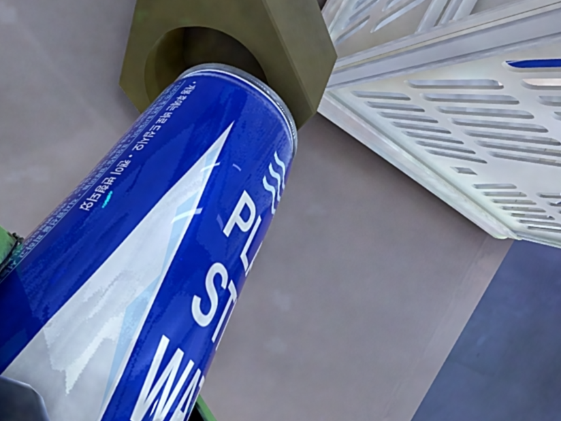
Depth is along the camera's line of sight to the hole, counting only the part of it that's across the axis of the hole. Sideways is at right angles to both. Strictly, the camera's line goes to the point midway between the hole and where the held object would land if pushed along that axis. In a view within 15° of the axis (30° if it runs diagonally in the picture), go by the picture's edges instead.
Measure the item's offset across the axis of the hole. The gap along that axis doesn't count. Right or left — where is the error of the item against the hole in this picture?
Right

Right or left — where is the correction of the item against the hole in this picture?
Left
